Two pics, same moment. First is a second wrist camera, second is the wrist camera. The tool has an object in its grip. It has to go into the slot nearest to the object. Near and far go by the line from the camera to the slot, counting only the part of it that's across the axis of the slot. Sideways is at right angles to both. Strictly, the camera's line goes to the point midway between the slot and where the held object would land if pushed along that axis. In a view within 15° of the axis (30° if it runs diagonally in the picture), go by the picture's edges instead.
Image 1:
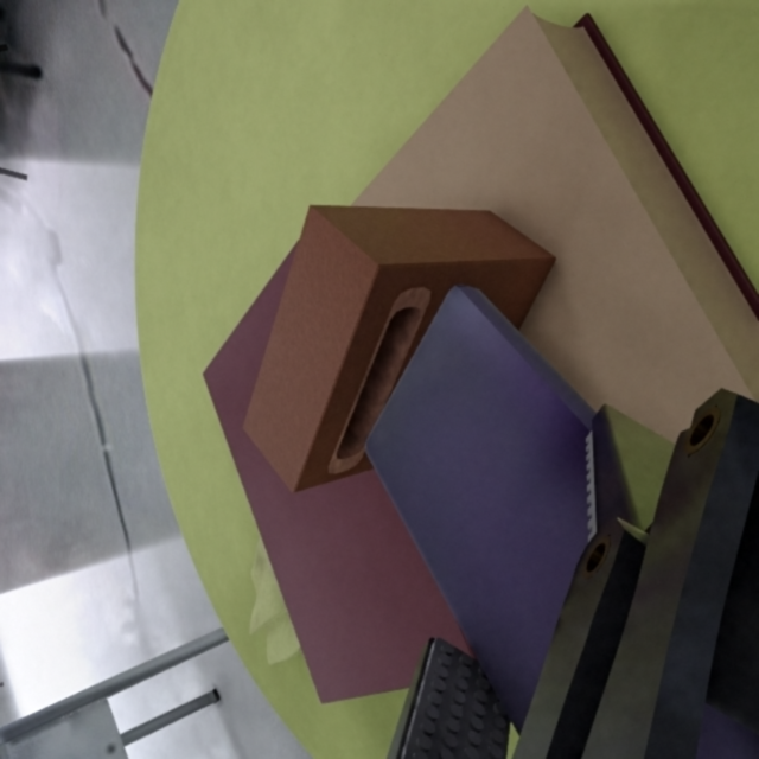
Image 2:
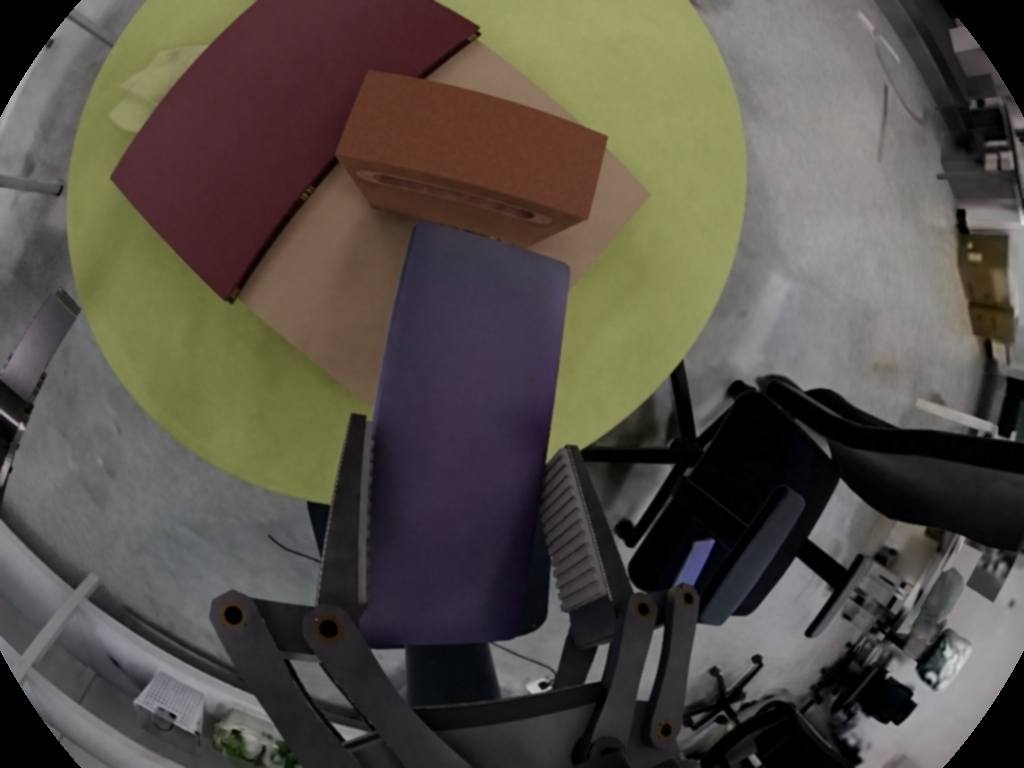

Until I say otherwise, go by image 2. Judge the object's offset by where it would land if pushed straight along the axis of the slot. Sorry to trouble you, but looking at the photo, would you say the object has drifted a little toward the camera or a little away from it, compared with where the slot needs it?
toward

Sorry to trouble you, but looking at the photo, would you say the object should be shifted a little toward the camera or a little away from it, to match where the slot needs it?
away

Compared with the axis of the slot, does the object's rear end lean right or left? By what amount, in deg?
3° right

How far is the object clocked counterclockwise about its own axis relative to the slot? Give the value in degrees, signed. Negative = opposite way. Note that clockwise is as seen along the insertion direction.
-9

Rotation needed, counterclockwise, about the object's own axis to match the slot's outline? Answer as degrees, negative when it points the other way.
9

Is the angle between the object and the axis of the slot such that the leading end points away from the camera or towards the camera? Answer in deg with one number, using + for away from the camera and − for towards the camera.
16

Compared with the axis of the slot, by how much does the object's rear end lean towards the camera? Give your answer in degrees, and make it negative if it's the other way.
16
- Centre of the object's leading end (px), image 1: [416, 369]
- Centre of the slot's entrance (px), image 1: [376, 387]
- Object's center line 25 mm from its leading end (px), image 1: [453, 421]
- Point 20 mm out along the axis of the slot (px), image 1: [413, 426]
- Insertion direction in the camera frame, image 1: [-0.59, -0.60, 0.53]
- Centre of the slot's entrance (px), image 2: [454, 195]
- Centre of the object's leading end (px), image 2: [495, 243]
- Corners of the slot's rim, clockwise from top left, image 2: [371, 172], [537, 214], [529, 220], [376, 182]
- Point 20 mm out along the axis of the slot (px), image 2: [440, 243]
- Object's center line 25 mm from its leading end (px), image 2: [484, 305]
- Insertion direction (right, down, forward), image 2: [0.25, -0.95, -0.16]
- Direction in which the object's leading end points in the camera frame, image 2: [0.14, -0.98, 0.11]
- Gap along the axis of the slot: 15.0 mm
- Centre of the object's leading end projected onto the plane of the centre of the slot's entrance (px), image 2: [505, 206]
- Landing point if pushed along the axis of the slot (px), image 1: [387, 341]

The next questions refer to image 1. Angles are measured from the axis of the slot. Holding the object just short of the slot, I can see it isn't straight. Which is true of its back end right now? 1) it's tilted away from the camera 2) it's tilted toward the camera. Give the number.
2

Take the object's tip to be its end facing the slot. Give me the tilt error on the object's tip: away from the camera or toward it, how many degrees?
Away from the camera, 15°

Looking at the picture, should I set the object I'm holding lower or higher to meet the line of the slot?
lower

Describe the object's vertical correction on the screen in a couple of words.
Move it down
